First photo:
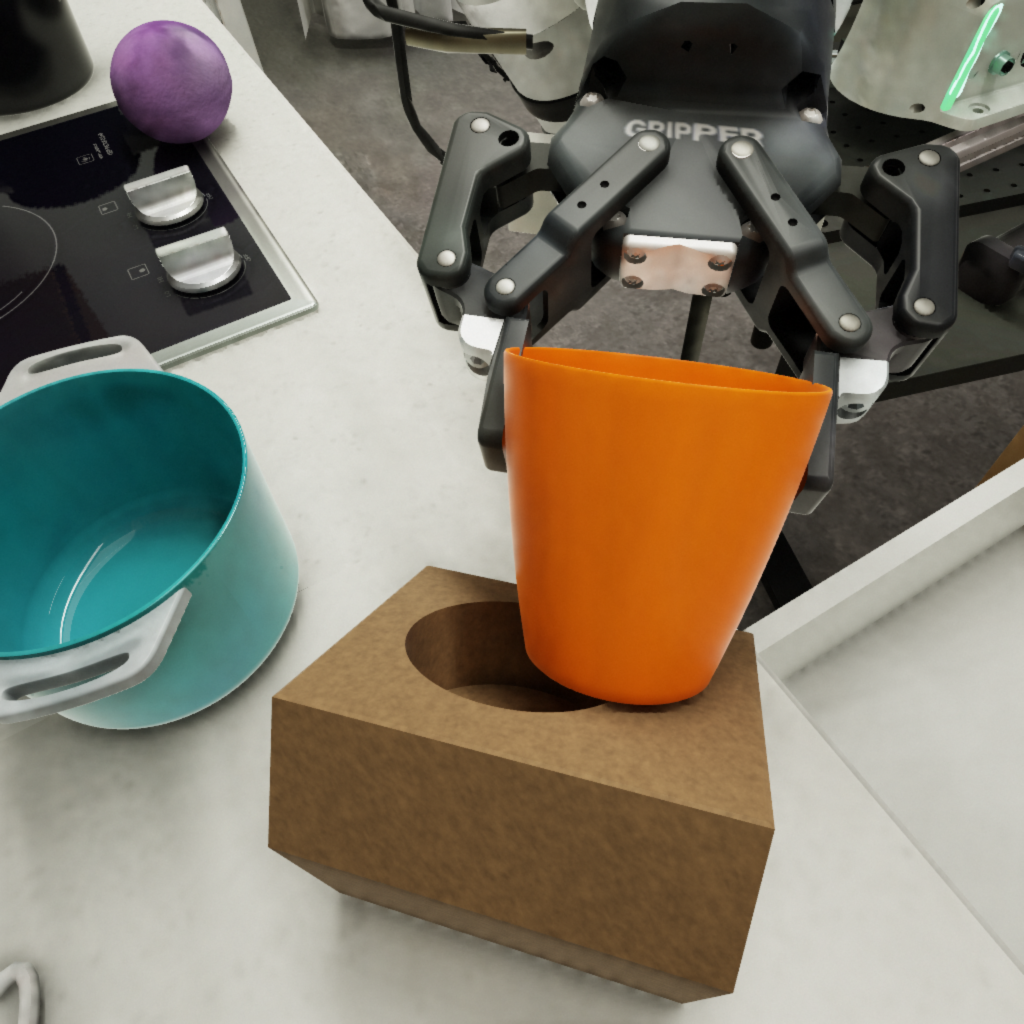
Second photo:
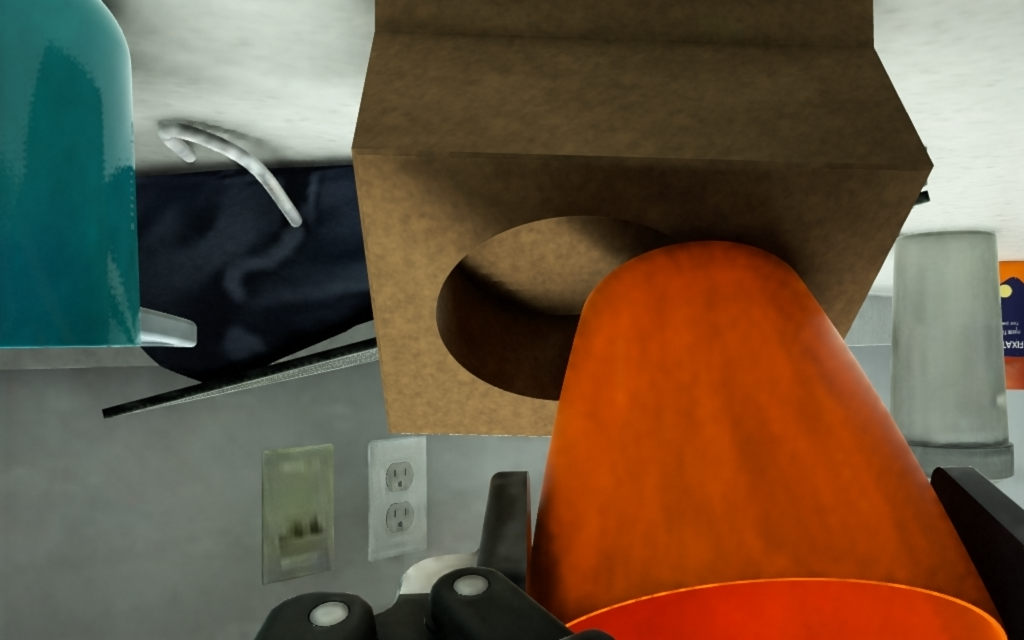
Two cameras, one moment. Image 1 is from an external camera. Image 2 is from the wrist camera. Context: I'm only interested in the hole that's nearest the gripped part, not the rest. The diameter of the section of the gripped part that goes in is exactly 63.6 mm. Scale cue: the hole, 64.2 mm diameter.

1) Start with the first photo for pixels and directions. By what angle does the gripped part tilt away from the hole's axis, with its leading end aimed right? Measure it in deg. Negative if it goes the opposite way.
1

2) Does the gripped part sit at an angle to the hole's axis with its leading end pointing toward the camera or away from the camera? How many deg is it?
0°

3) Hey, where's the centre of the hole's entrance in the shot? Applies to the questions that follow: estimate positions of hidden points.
(521, 648)

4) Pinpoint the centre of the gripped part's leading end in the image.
(616, 657)

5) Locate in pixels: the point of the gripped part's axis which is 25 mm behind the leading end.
(630, 572)

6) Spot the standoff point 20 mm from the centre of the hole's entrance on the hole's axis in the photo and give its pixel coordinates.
(530, 582)

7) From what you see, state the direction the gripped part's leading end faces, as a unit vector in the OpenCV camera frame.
[-0.10, 0.96, 0.28]

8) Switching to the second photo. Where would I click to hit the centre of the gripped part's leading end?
(691, 318)

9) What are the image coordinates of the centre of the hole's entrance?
(575, 319)

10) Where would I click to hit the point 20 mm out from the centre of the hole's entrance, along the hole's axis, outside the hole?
(579, 390)

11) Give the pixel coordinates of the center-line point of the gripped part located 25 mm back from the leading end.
(706, 409)

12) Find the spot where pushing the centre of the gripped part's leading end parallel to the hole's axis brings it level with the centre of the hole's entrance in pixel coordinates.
(690, 312)

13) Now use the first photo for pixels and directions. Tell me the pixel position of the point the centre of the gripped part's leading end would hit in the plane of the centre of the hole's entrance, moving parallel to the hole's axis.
(615, 664)
